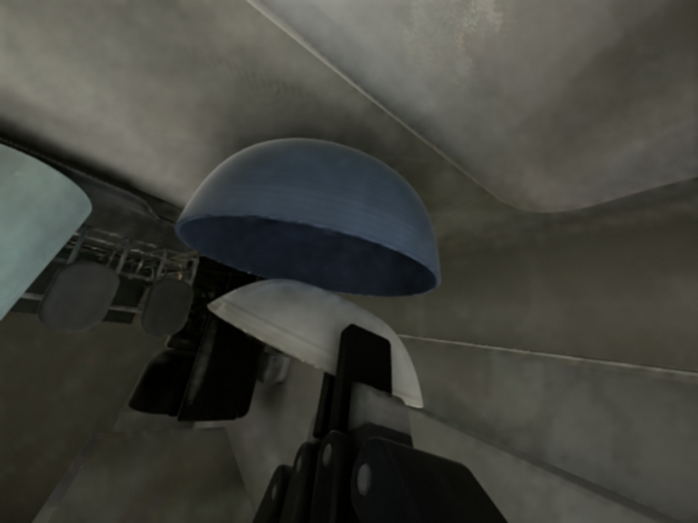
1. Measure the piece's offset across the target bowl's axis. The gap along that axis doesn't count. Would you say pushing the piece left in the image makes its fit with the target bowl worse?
No

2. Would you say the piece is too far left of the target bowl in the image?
No

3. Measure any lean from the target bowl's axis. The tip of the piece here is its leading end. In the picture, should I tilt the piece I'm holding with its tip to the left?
Yes

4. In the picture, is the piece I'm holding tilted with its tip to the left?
No

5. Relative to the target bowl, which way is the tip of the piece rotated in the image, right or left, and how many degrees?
Right, 15 degrees
